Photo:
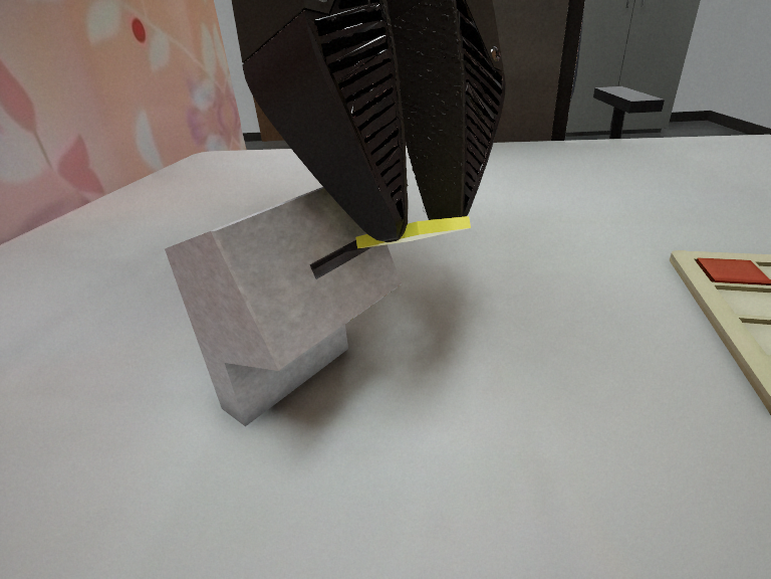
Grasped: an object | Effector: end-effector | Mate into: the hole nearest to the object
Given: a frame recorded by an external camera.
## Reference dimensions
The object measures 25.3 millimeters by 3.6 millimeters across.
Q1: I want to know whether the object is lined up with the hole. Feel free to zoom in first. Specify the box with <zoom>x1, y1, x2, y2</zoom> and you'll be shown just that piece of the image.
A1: <zoom>270, 160, 520, 410</zoom>
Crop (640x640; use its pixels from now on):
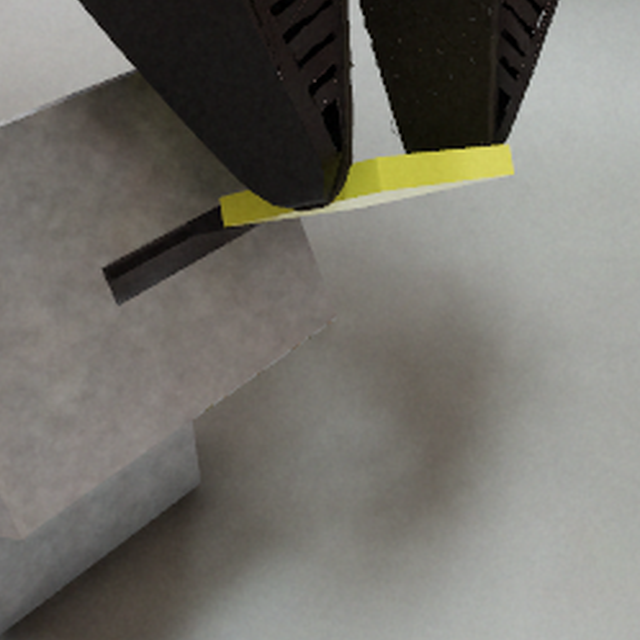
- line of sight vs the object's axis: 46 deg
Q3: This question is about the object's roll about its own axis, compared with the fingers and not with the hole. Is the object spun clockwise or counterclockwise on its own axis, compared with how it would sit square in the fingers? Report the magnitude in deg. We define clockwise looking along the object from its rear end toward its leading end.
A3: 1 deg clockwise
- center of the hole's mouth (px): (188, 243)
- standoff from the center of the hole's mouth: 7 mm
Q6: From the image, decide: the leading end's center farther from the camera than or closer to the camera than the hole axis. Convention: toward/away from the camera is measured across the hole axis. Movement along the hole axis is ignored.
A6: farther
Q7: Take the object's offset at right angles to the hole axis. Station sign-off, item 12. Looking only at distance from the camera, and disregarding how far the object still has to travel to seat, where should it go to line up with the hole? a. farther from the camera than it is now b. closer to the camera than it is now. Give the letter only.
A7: b
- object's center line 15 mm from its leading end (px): (381, 182)
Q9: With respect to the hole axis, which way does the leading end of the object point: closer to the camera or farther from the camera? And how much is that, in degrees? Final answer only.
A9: 1 deg closer
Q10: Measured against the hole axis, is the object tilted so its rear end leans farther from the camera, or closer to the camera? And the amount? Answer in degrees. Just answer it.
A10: 1 deg farther
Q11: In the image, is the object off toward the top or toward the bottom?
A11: Top
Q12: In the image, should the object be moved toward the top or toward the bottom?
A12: Bottom
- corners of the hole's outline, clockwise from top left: (101, 268), (251, 187), (264, 222), (117, 306)
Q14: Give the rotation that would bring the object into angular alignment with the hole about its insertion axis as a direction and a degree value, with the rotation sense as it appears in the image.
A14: anticlockwise 16 deg
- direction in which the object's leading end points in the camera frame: [-0.70, 0.08, 0.71]
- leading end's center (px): (292, 203)
